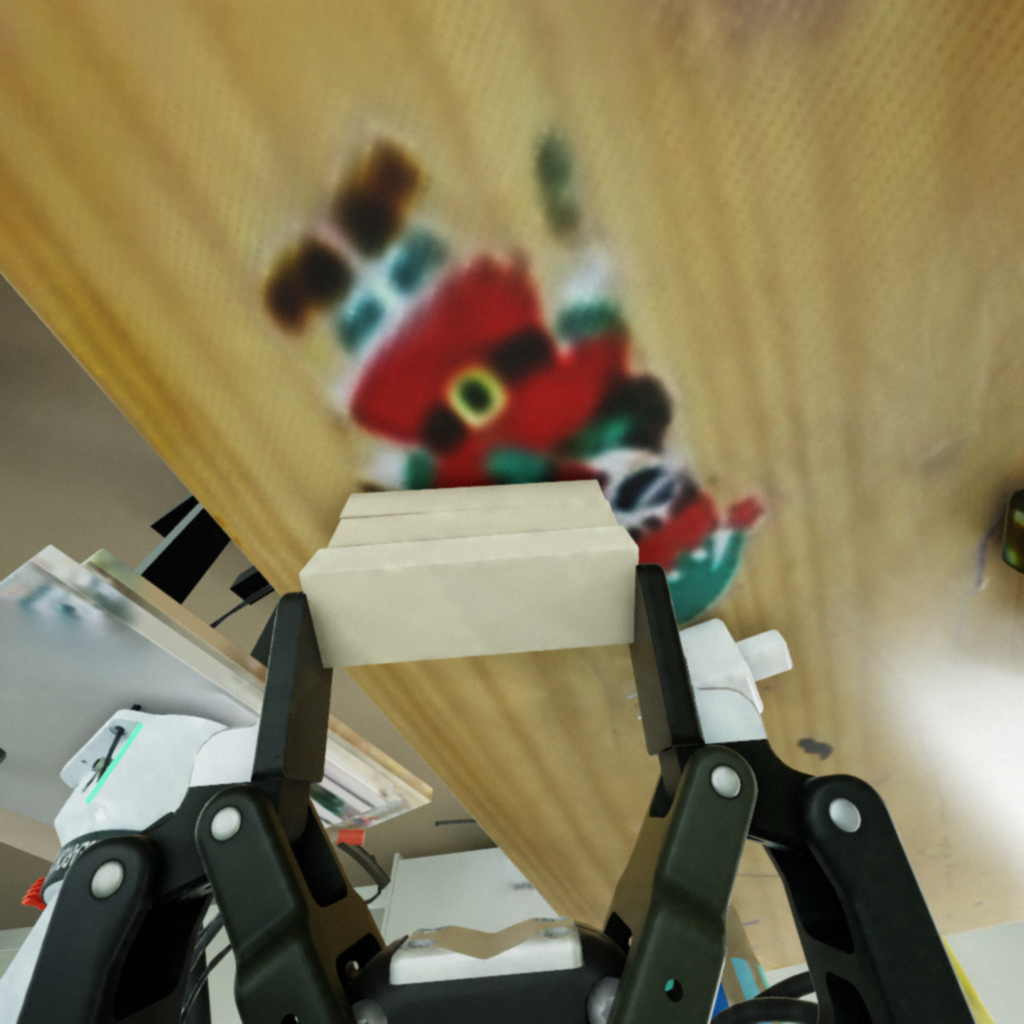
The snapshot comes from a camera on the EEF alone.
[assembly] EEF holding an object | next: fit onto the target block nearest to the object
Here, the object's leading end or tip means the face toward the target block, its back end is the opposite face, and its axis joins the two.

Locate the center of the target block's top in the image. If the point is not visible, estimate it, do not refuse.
(477, 573)
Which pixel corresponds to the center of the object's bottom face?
(476, 582)
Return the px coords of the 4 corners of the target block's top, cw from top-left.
(324, 546), (620, 524), (616, 599), (346, 618)
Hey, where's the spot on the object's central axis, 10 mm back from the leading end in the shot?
(475, 601)
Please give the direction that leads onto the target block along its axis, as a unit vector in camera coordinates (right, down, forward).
[-0.03, -0.51, 0.86]
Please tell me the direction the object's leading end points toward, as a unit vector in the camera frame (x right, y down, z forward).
[-0.04, -0.32, 0.95]
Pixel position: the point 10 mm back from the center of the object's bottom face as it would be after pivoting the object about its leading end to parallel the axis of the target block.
(475, 608)
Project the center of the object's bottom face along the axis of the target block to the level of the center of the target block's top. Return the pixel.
(477, 566)
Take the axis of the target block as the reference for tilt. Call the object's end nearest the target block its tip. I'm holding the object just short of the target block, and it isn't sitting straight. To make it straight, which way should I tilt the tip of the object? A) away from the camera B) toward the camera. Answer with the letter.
B
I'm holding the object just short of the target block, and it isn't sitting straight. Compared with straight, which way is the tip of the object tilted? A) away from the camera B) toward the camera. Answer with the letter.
A
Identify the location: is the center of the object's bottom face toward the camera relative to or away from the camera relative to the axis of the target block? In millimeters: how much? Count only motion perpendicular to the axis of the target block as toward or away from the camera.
2 mm toward
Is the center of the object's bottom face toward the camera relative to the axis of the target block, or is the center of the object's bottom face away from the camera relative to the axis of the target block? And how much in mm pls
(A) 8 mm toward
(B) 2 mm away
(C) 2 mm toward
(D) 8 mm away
C
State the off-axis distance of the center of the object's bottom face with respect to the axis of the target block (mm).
2
